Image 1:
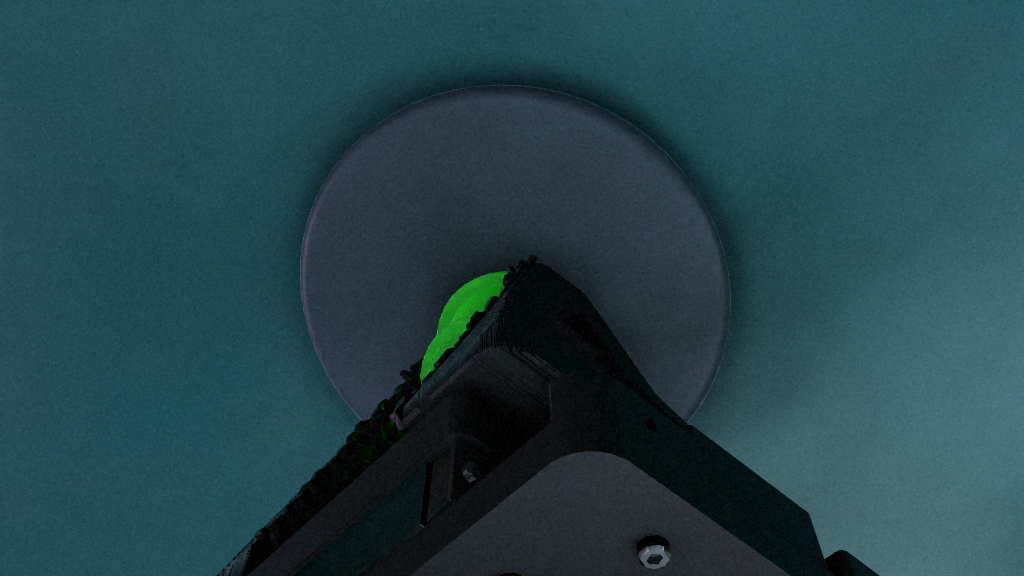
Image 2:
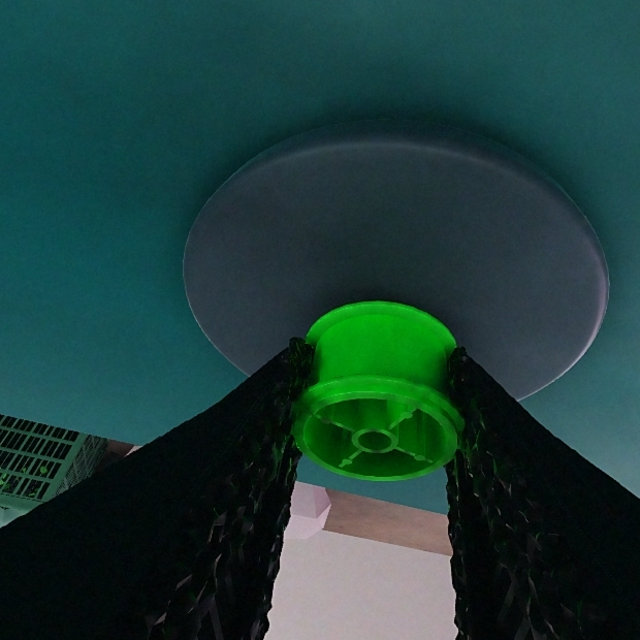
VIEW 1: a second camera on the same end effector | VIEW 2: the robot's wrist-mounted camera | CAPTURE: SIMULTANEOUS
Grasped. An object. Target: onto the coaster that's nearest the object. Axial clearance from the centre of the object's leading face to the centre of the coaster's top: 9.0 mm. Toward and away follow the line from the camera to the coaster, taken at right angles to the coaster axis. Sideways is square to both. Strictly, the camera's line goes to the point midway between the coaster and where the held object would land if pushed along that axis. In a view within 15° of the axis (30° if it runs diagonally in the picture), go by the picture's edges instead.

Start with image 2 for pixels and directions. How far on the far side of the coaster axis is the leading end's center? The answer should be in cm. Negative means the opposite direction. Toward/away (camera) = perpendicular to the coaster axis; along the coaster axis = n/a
-0.45
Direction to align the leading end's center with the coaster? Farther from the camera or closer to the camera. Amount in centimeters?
farther, 0.45 cm
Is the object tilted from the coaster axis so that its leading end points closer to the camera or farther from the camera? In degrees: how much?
farther, 5 deg
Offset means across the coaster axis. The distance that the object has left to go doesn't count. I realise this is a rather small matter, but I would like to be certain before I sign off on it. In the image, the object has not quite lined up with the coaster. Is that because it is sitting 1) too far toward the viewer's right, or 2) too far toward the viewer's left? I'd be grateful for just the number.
2
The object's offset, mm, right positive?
-1.3 mm
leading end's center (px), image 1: (515, 337)
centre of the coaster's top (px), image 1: (504, 312)
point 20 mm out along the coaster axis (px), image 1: (486, 349)
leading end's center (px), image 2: (380, 351)
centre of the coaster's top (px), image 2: (387, 332)
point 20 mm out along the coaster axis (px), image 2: (382, 406)
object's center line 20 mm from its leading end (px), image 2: (375, 433)
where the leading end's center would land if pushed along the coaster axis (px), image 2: (383, 320)
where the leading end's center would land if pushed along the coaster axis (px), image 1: (521, 321)
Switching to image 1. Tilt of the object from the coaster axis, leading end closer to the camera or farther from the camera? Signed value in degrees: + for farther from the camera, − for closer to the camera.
-3
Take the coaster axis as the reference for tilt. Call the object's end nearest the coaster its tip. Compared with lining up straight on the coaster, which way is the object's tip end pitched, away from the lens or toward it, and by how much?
Toward the lens, 3°
